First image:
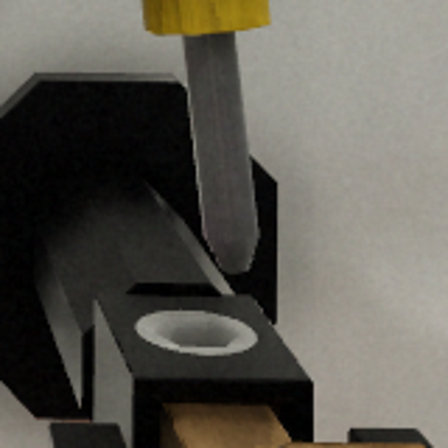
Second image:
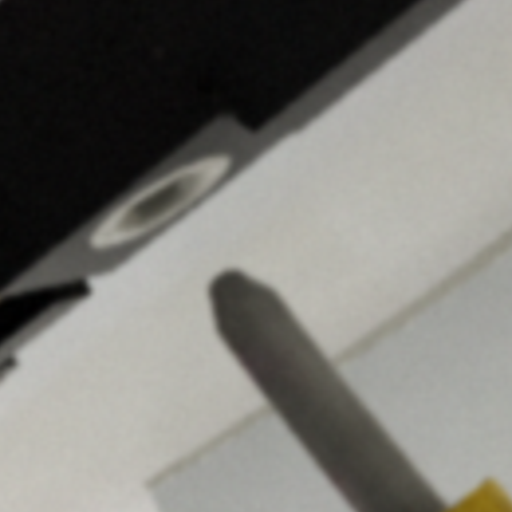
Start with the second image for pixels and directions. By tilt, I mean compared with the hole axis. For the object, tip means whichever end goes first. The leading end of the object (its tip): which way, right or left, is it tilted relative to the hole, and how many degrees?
Left, 4°
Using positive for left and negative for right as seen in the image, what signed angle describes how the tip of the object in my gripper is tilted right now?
4°
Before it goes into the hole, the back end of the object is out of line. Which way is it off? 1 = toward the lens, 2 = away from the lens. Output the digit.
1
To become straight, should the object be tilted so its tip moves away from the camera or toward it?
It should be tilted so its tip moves toward the camera.
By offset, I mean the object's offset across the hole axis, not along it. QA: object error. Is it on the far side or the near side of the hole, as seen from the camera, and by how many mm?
Far side, 4.4 mm
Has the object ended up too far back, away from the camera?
Yes
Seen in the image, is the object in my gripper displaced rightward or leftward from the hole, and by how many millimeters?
Rightward, 0.8 mm
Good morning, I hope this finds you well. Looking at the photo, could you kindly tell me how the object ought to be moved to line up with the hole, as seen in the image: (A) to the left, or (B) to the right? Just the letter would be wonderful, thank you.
A
